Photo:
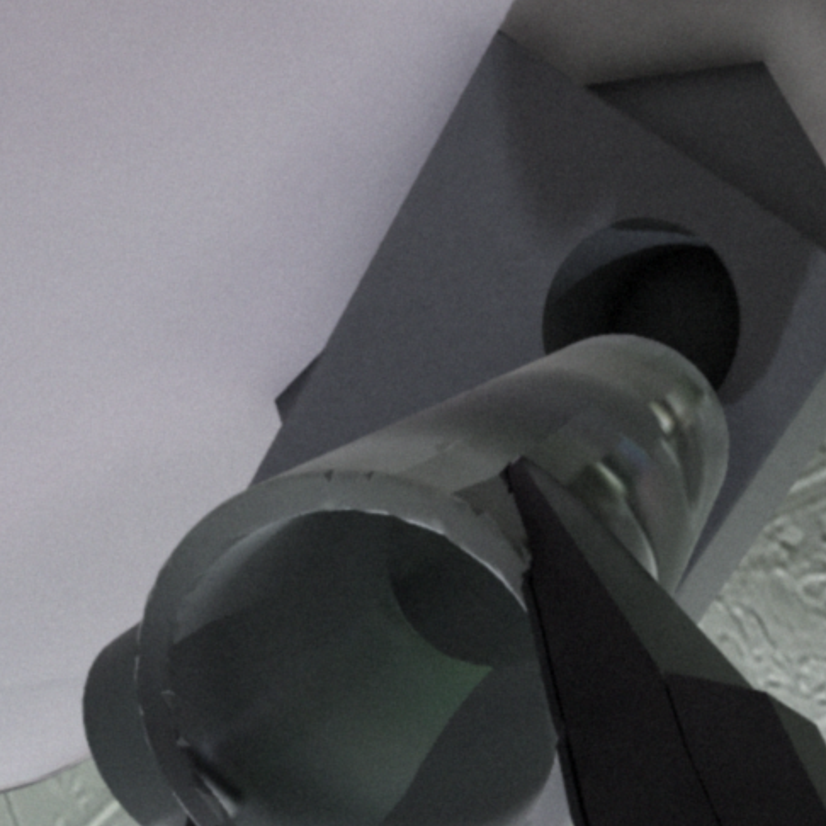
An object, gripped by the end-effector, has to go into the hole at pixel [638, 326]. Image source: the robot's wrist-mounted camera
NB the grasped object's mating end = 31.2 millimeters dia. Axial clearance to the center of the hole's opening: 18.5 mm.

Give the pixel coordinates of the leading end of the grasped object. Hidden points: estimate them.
(620,444)
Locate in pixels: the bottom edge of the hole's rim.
(622,430)
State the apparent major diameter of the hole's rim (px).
214 px
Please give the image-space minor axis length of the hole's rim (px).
196 px
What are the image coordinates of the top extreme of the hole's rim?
(655,218)
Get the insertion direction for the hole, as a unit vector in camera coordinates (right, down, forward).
[0.31, -0.12, 0.94]
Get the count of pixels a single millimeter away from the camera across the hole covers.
6.0
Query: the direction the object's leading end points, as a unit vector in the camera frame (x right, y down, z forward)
[0.12, -0.29, 0.95]
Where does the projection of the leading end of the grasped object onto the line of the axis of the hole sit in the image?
(595,313)
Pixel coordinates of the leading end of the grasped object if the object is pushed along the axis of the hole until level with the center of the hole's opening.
(661,446)
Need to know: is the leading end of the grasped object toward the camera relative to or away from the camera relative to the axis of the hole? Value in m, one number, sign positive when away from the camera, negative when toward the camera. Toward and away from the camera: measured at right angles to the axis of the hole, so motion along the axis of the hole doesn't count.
-0.007
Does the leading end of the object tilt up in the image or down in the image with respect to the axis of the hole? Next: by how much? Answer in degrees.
up, 8°
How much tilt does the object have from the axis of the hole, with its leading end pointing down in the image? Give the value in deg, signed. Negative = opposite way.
-8
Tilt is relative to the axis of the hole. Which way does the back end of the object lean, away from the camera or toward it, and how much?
Toward the camera, 13 degrees.
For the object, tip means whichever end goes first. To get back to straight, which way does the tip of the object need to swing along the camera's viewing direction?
Toward the camera
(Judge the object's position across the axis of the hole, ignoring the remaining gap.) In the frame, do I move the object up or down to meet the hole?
up
